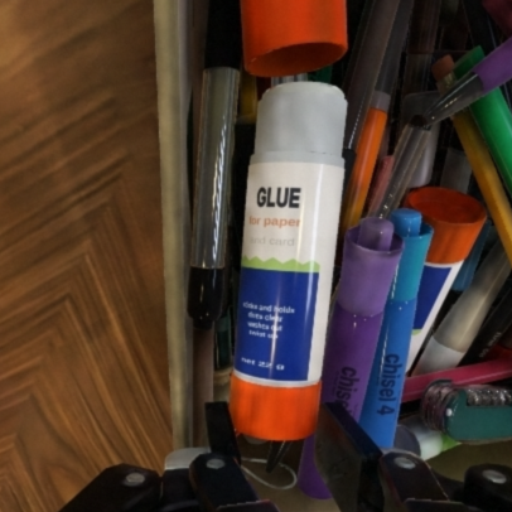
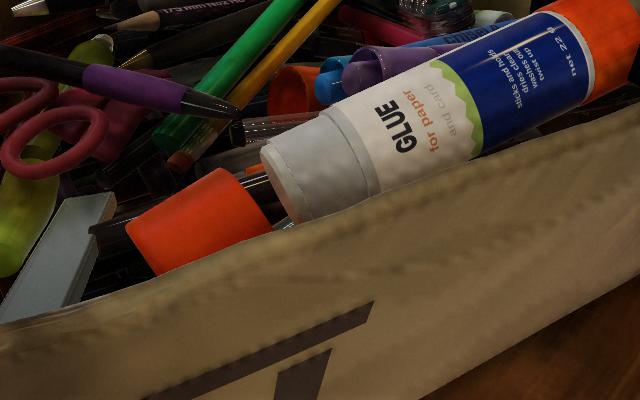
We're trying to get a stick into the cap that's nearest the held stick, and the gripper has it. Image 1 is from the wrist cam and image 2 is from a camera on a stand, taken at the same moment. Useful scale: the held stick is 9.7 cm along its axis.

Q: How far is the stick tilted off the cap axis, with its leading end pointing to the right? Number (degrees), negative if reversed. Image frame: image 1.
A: 9
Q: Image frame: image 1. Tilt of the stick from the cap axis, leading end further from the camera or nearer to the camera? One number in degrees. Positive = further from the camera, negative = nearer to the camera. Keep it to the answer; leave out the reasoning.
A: 3
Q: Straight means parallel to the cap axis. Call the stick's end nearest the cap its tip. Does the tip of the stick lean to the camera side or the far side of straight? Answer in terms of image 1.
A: It leans to the far side, by 3°.
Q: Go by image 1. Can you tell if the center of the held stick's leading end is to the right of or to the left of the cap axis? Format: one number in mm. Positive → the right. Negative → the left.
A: 2
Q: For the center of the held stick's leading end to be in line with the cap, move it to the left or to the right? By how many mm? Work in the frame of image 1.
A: left, 2 mm
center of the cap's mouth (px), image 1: (295, 60)
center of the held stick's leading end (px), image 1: (303, 92)
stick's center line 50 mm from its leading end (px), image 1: (288, 276)
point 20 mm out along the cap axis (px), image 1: (300, 137)
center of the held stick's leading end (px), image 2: (279, 191)
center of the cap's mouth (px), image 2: (253, 216)
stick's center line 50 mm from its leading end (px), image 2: (457, 99)
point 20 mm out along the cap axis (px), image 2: (321, 170)
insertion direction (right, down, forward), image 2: [-0.79, 0.55, -0.26]
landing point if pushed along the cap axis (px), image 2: (249, 211)
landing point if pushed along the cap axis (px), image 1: (300, 59)
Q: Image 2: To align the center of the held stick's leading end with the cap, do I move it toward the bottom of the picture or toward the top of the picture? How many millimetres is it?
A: down, 1 mm
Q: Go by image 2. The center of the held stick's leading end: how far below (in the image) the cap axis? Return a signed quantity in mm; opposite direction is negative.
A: -1
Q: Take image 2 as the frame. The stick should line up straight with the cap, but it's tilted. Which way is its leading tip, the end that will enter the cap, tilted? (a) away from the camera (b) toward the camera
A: a
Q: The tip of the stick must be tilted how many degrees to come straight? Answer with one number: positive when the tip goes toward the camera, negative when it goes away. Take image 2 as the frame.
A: +6°
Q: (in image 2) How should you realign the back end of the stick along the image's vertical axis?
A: Tilt it up
